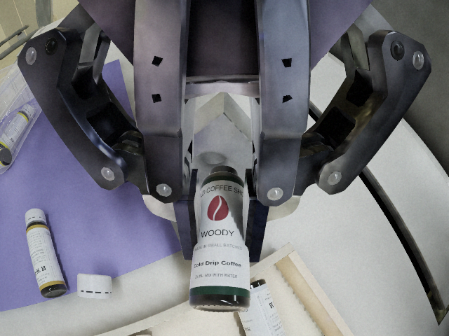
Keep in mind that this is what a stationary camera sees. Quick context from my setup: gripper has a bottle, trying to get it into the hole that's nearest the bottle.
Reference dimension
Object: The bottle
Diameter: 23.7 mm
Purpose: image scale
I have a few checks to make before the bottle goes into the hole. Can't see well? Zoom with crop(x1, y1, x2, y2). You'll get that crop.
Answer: crop(120, 56, 400, 336)
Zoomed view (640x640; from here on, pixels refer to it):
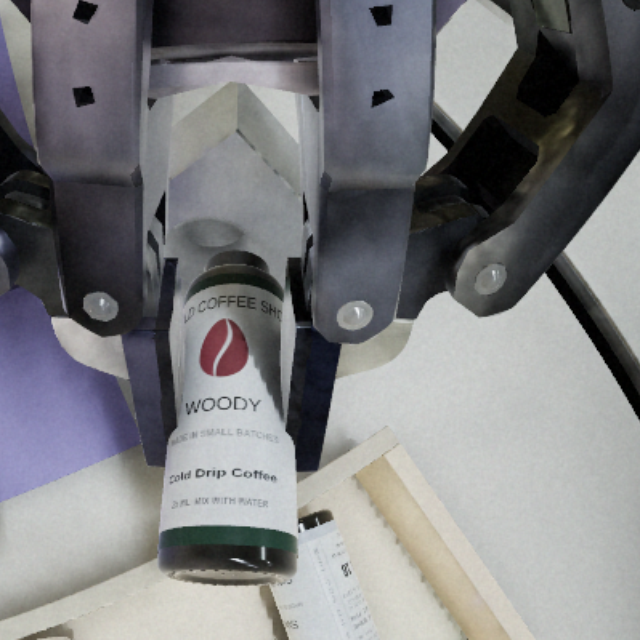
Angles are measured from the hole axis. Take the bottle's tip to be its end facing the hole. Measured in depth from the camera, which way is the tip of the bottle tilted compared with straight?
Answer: Toward the camera
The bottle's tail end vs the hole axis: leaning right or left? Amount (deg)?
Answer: 1 degree left
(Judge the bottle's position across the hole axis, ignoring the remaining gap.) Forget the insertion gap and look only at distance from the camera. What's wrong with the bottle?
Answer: Too close to the camera.
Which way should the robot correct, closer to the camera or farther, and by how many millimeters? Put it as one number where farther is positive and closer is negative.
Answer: +5.4 mm
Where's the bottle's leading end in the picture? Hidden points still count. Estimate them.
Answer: (236,273)
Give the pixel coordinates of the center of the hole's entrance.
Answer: (208,253)
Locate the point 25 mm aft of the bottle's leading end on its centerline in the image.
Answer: (234,360)
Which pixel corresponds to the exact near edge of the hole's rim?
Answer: (208,216)
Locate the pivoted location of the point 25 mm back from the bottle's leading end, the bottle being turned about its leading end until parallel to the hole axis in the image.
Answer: (235,356)
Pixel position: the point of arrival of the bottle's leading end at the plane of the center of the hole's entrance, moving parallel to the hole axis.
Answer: (237,239)
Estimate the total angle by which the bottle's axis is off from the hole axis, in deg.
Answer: 3
